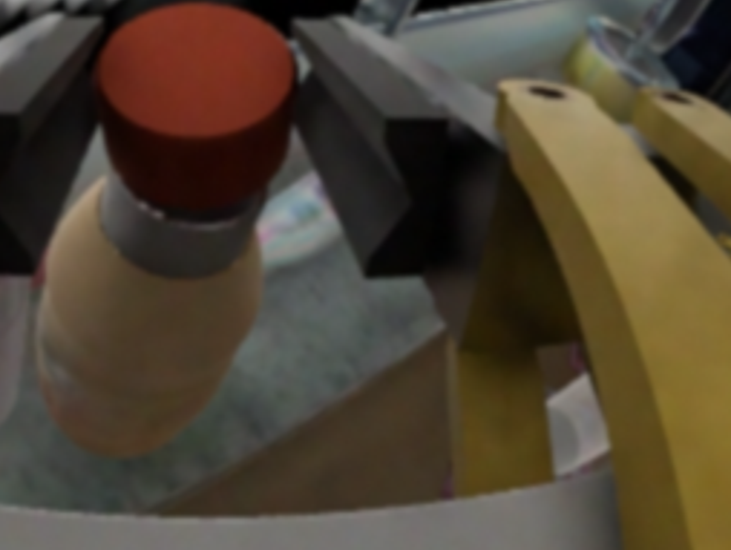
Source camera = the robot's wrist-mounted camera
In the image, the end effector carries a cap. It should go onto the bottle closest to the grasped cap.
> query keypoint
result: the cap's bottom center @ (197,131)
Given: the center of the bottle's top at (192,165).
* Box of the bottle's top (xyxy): [110, 108, 271, 232]
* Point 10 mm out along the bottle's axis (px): (203,132)
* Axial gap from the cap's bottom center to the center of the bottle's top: 6.3 mm
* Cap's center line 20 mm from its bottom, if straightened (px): (221,58)
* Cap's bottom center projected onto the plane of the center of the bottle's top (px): (190,151)
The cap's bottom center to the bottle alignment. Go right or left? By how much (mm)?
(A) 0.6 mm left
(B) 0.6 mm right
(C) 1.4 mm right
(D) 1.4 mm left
C
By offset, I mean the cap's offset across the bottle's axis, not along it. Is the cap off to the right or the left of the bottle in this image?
The left
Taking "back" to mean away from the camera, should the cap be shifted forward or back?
forward
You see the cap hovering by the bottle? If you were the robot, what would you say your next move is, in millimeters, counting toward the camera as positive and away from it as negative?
+3.8 mm
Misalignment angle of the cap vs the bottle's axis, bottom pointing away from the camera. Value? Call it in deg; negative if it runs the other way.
8
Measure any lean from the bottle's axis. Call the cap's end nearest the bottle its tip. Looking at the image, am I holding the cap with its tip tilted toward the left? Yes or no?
No
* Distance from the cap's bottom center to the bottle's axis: 4.1 mm
